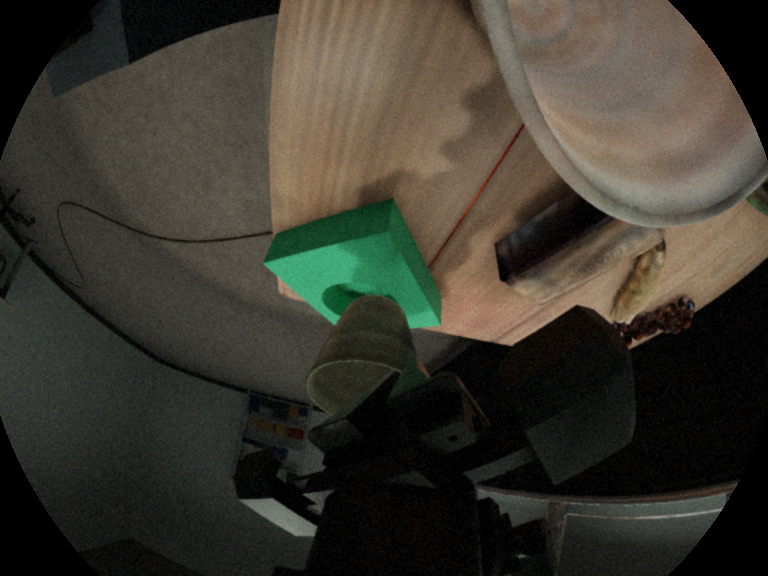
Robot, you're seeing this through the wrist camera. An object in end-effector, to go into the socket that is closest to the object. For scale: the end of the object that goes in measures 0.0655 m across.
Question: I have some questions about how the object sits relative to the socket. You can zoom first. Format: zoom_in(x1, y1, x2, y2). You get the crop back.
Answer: zoom_in(280, 260, 480, 460)
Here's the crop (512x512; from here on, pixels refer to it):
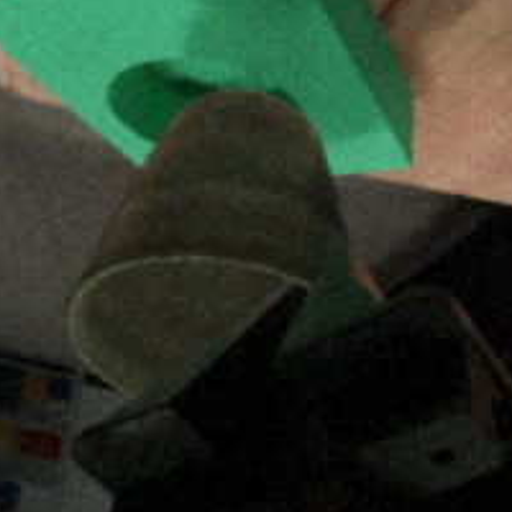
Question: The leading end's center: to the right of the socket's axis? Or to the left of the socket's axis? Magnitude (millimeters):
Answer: Right, 15.4 mm
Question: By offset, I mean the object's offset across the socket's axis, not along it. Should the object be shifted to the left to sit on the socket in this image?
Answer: Yes
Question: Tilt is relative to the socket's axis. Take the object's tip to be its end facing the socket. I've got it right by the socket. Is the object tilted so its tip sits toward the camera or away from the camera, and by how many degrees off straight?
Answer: Tip away from the camera, 23°
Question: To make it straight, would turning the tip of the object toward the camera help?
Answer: Yes
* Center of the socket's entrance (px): x=204, y=115
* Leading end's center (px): x=244, y=149
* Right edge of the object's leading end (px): x=319, y=162
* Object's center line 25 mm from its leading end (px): x=236, y=201
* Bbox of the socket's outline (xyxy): [107, 58, 303, 159]
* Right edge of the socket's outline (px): x=303, y=131
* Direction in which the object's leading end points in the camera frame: [0.07, -0.57, 0.82]
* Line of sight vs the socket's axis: 62°
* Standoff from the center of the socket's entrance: 10.9 mm
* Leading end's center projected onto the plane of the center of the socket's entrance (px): x=248, y=122
